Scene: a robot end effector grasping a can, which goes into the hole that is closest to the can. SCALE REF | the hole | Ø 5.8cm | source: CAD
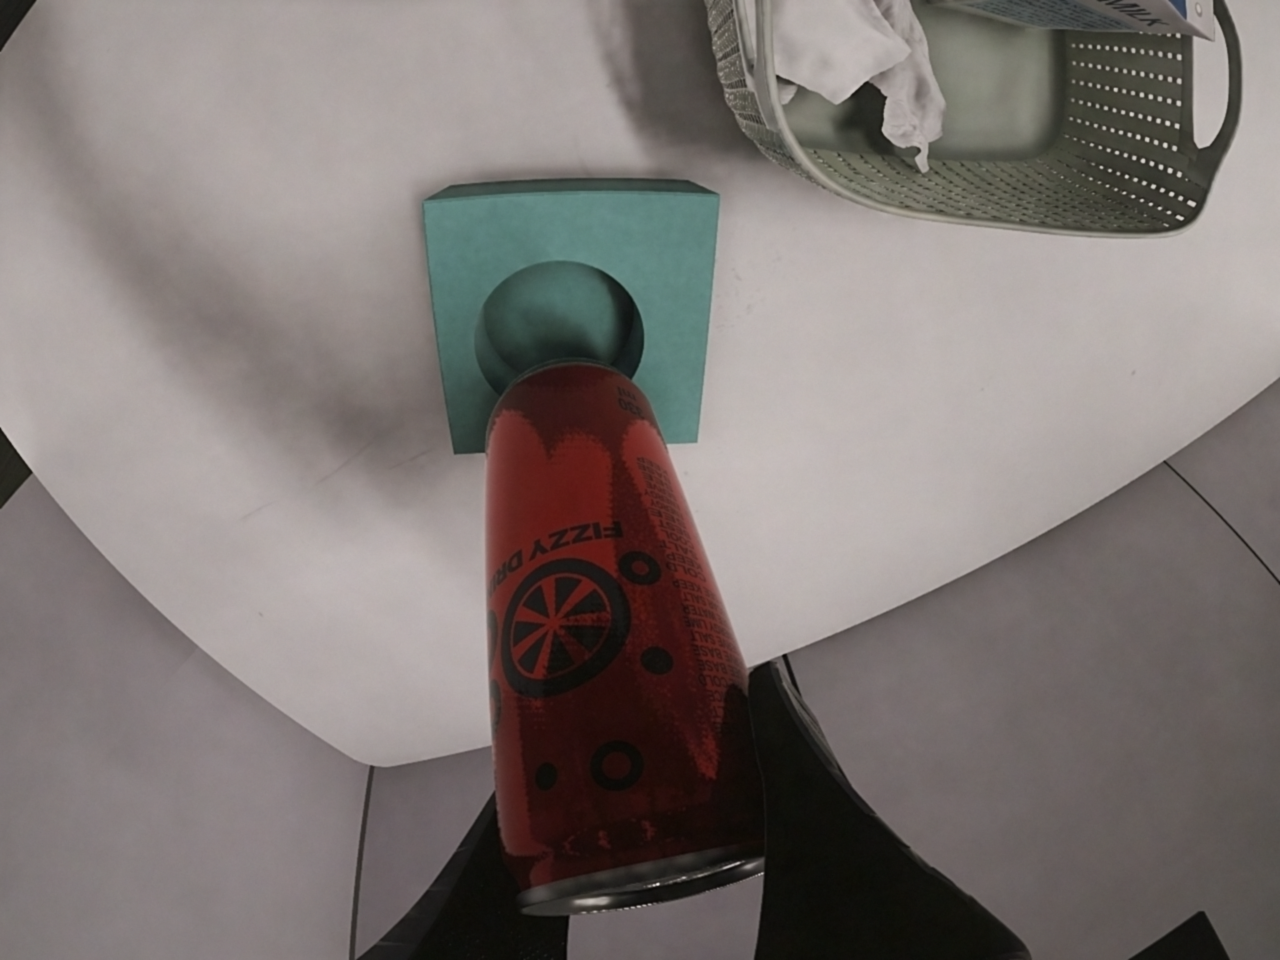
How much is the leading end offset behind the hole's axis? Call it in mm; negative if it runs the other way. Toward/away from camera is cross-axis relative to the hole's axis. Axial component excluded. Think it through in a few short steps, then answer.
Leading end at [569, 423], hole at [559, 343]
Gap along the axis ≈ 10.5 mm
Pushed straight in, it lands at [568, 409]
Its miss has a component of 66.1 px away from the viewer
Scale that way ≈ 2.58 px/mm
Offset = 66.1 / 2.58 = 25.6 mm
So: +25.6
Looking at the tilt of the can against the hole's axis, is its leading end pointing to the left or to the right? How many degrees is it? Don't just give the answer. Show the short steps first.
Leading end at [569, 423]
50 mm back along its center line: [587, 528]
If it were straight, that would be at [574, 516]
The difference has a component of 12.7 px to the right
At about 3.64 px/mm, that's 12.7 / 3.64 = 3.5 mm
Its rear end leans asin(3.5 / 50) = 4° that way, so its leading end points to the left
So: Left, 4°
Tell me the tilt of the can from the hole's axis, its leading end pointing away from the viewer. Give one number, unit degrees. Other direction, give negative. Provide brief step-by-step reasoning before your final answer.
Leading end at [569, 423]
50 mm back along its center line: [587, 528]
If it were straight, that would be at [574, 516]
The difference has a component of 13.1 px away from the viewer
At about 2.78 px/mm, that's 13.1 / 2.78 = 4.7 mm
Its rear end leans asin(4.7 / 50) = 5° that way, so its leading end points toward the viewer
So: -5
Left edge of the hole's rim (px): [474, 347]
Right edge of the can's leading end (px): [644, 417]
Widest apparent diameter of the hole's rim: 170 px
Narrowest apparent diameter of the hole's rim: 156 px
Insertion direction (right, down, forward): [-0.13, -0.59, 0.80]
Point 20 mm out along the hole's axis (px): [559, 367]
